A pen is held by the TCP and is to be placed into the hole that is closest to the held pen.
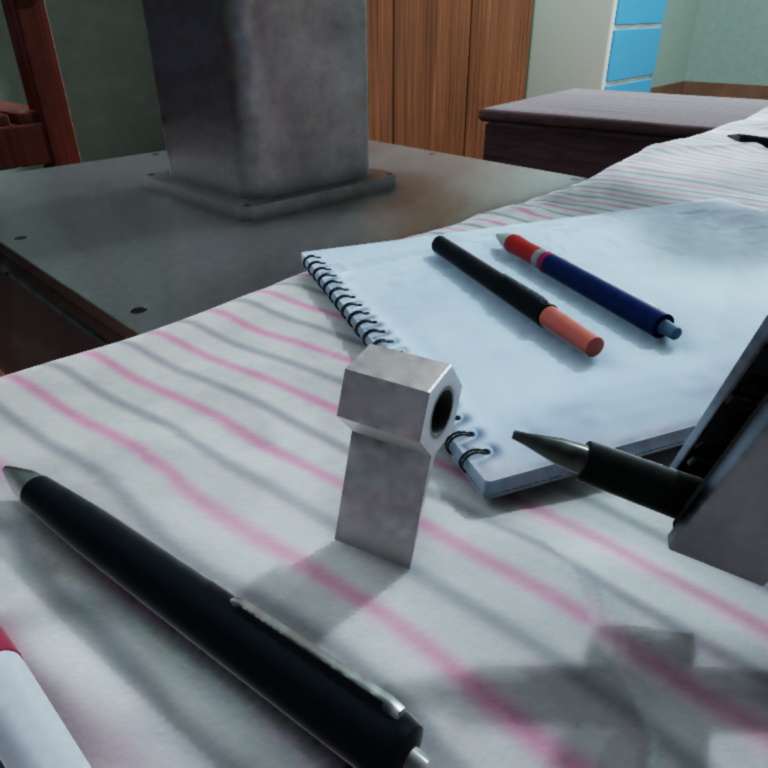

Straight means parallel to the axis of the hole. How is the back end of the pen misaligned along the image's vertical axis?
Tilted down

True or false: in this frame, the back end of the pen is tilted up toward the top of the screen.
False

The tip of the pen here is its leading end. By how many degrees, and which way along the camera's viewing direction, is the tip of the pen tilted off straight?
19.4° toward the camera

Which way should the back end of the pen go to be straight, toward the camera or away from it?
Toward the camera, by 19.4°.

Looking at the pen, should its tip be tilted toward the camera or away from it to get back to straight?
away
